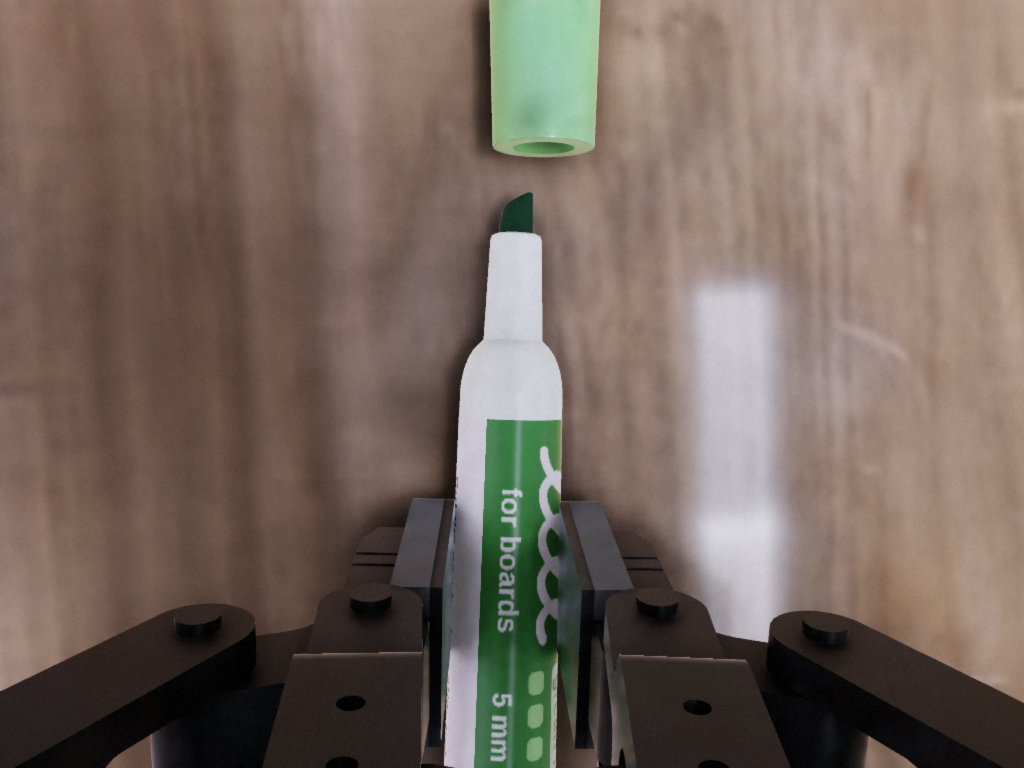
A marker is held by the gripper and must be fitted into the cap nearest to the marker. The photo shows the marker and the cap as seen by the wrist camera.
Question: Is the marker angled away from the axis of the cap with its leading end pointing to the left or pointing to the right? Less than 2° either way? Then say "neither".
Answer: neither
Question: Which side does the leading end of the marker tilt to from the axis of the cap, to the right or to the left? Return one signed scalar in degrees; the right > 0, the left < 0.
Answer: 1
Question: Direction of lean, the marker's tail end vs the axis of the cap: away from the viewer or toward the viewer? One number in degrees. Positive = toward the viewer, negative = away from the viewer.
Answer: 1
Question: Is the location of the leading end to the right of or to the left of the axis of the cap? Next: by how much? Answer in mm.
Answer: Left, 3 mm
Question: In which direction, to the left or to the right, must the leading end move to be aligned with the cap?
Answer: Right
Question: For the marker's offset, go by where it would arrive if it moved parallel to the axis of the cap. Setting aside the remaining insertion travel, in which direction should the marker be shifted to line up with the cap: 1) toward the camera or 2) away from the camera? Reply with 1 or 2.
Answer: 1
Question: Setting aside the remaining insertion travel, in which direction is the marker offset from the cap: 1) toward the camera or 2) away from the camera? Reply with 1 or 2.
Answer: 2
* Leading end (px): (522, 192)
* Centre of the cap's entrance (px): (543, 148)
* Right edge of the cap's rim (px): (574, 148)
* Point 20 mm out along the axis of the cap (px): (542, 278)
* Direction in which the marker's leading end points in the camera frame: [0.03, -1.00, -0.02]
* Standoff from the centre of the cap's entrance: 7 mm
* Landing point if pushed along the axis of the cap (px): (523, 149)
